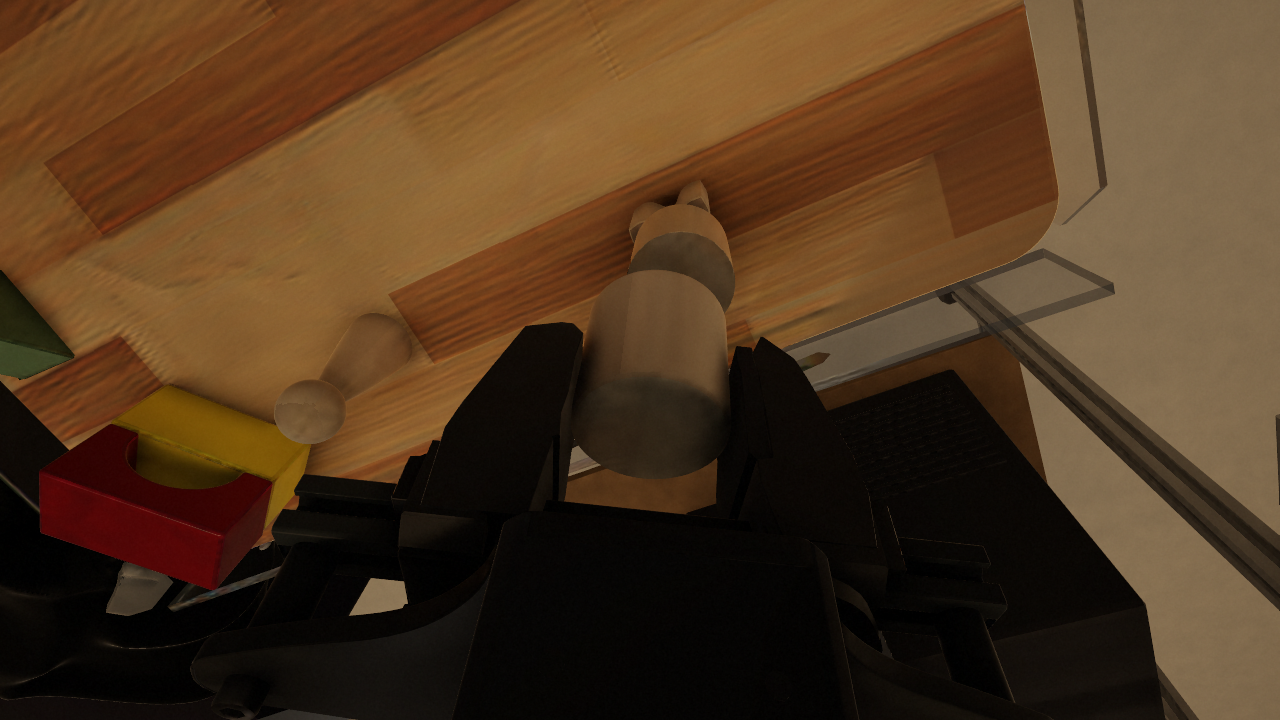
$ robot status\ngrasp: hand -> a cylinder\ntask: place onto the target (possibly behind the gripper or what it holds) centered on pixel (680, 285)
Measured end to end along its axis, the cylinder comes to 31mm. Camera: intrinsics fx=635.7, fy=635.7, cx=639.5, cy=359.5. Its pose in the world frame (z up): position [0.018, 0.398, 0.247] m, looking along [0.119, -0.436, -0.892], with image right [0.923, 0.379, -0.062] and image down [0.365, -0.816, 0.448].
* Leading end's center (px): (657, 323)
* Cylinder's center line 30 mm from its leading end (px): (649, 430)
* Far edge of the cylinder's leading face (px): (655, 372)
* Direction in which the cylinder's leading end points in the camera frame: [0.07, -0.68, 0.73]
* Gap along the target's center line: 33 mm
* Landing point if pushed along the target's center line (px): (662, 272)
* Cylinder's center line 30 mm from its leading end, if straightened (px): (650, 393)

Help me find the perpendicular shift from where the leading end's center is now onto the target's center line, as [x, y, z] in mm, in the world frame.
[5.7, -1.3, 0.0]

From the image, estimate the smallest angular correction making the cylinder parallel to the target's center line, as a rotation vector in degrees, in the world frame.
[-15, -6, 0]

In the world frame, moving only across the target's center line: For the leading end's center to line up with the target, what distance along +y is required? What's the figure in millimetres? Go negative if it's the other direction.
-1

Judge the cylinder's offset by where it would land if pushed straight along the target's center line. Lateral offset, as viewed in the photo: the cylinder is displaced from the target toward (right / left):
Left

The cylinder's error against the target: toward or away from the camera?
Toward

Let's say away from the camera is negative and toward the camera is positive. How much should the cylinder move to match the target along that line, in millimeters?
-3 mm

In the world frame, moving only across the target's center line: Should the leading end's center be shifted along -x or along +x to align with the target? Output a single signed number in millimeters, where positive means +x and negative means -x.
6

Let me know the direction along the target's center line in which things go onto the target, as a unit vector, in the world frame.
[0.00, 0.00, -1.00]

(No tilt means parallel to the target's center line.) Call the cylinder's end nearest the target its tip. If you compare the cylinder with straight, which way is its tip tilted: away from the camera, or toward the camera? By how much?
Toward the camera, 16 degrees

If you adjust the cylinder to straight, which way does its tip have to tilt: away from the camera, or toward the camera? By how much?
Away from the camera, 16 degrees
